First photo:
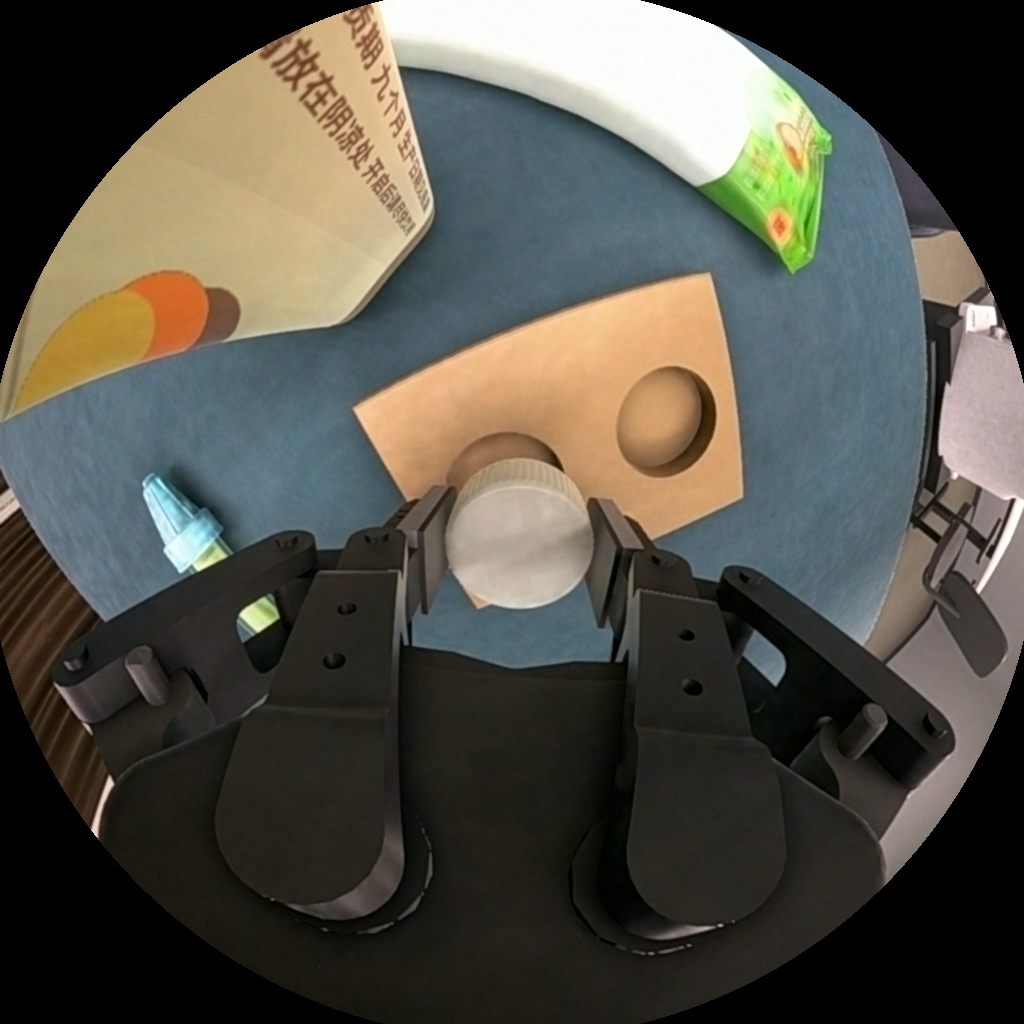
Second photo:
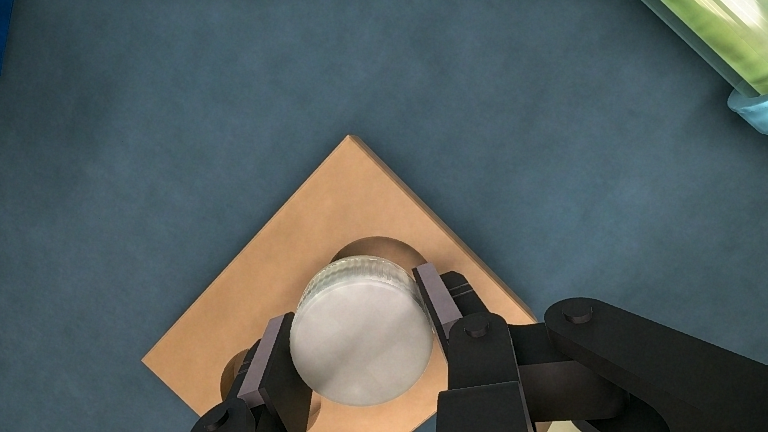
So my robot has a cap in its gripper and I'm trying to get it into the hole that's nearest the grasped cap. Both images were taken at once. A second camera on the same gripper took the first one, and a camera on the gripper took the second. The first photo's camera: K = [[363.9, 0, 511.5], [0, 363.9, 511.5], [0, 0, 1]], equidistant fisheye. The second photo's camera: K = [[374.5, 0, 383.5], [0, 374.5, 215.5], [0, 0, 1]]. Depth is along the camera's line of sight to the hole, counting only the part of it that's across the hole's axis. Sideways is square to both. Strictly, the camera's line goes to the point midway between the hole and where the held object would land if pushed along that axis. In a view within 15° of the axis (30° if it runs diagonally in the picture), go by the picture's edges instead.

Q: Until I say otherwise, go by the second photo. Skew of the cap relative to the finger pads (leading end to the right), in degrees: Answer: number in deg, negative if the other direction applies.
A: 1
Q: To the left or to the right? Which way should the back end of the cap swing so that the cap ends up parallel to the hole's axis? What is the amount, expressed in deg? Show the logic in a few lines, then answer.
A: Leading end at (362, 315)
10 mm back along its center line: (362, 330)
If it were straight, that would be at (356, 329)
The difference has a component of 5.7 px to the right
At about 3.34 px/mm, that's 5.7 / 3.34 = 1.7 mm
Its back end leans asin(1.7 / 10) = 10° that way, so its leading end points to the left
Answer: 10 degrees left
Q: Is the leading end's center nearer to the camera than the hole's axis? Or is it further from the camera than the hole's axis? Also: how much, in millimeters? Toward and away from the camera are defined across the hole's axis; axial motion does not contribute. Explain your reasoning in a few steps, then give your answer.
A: The second photo: leading end at (362, 315), hole at (379, 292)
The first photo: leading end at (520, 521), hole at (506, 490)
Let g be the gap along the axis, d the offset away from the second photo's camera, and s the offset to the right in the second photo
s ≈ -2.4 mm
In the second photo it looks 8.6 mm out along the axis: 0.39 g + 0.92 d + 0.02 s = 8.6
In the first photo it looks 10.4 mm out along the axis: 0.46 g - 0.52 d - 0.72 s = 10.4
Solving: g = 19.9 mm, d = 1.0 mm
Answer: 1.0 mm further
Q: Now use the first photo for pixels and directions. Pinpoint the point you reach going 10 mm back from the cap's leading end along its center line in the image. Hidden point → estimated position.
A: (519, 537)
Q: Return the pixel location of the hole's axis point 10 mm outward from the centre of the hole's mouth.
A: (509, 504)
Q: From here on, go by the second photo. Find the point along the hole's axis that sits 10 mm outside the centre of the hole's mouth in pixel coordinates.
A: (375, 303)
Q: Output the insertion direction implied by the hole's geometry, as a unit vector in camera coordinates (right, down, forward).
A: [0.13, -0.17, 0.98]
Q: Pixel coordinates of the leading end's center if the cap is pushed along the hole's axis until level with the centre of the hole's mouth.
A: (372, 292)
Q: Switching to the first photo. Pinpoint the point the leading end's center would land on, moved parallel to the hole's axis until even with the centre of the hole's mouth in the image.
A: (512, 492)
